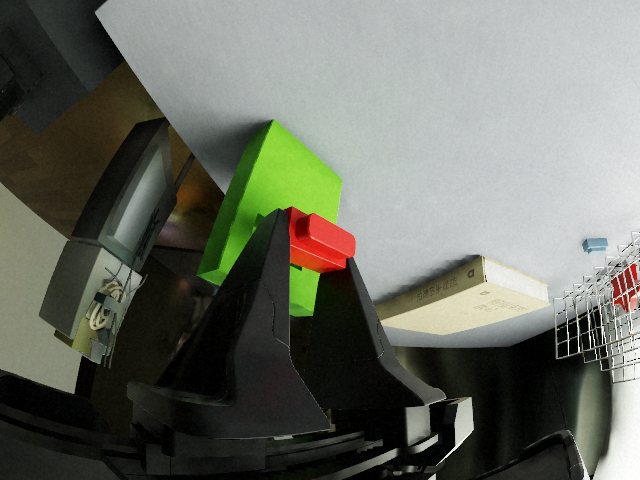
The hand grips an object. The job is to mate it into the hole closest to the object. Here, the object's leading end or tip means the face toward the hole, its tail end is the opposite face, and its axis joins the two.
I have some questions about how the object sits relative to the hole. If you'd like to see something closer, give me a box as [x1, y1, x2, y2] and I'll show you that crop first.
[190, 160, 380, 350]
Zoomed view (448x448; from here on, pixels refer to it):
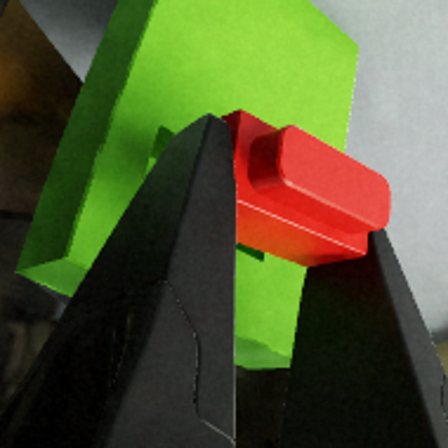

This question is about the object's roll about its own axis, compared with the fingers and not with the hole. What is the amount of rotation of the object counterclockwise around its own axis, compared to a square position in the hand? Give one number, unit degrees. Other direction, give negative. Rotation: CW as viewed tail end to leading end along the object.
3

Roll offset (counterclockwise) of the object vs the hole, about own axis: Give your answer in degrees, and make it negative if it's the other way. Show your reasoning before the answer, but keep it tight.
Across its leading end, its midline runs from (241, 244) to (251, 167)
Matched to the hole, that would run from (237, 243) to (254, 169)
So it's rolled about 7° counterclockwise
=> 7

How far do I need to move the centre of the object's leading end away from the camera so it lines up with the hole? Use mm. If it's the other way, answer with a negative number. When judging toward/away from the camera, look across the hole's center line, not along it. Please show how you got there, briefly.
Leading end at (246, 205), hole at (213, 196)
Gap along the axis ≈ 19.2 mm
Pushed straight in, it lands at (180, 224)
Its miss has a component of 38.9 px toward the camera
Scale that way ≈ 3.7 px/mm
Offset = 38.9 / 3.7 = 10.5 mm
=> 10.5

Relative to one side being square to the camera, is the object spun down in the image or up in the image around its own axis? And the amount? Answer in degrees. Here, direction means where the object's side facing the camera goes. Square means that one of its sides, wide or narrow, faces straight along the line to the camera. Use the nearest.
Up, 30°

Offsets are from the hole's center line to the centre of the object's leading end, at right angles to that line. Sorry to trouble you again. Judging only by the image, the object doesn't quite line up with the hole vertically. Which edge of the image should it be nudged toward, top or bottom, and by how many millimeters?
Top, 3.5 mm

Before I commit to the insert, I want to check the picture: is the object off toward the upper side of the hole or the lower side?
It's off toward the lower side in the picture.

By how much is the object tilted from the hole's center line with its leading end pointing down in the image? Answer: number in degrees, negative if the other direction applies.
-1

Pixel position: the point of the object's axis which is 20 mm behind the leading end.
(331, 181)

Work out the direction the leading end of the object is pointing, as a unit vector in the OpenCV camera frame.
[-0.73, 0.20, 0.65]

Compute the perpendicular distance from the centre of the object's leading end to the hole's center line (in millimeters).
11.1 mm
